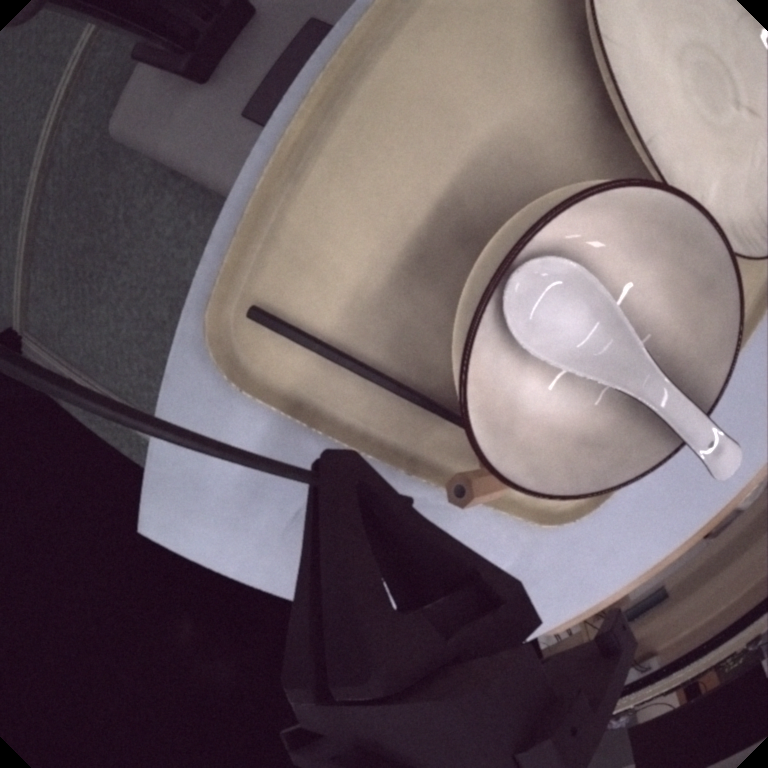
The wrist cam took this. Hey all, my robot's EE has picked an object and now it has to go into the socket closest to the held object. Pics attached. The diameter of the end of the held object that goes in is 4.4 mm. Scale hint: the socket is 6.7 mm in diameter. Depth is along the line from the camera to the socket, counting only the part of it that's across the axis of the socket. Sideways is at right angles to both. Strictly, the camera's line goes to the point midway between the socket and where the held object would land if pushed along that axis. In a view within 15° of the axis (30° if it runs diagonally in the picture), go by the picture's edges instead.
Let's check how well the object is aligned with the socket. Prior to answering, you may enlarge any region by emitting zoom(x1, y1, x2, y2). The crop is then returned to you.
zoom(380, 450, 480, 550)
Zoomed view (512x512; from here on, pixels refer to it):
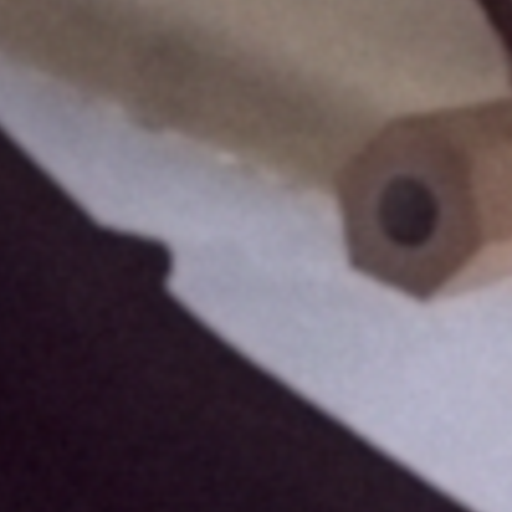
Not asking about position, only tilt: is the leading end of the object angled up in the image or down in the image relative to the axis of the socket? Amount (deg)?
Can't tell exactly from this view: probably between 12 deg up and 30 deg down. A closer look or another angle would help.
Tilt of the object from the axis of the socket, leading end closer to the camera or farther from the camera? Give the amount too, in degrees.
Can't tell exactly from this view: probably between 23 deg closer and 20 deg farther. I'd look again from closer, or from another side.
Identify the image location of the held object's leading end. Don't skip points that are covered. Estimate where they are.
(160, 267)
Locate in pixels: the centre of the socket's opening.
(406, 212)
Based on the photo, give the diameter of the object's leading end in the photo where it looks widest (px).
58
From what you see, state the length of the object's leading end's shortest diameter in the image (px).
38
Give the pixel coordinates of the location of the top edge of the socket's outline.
(398, 175)
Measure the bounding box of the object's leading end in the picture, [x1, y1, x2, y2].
[141, 239, 180, 295]
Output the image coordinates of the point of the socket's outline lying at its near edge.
(437, 204)
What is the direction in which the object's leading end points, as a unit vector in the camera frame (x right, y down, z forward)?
[0.79, 0.36, 0.50]
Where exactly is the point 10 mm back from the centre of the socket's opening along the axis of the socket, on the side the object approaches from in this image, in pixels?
(341, 227)
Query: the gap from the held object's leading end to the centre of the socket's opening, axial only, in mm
33.1
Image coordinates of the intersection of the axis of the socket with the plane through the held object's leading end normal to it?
(161, 268)
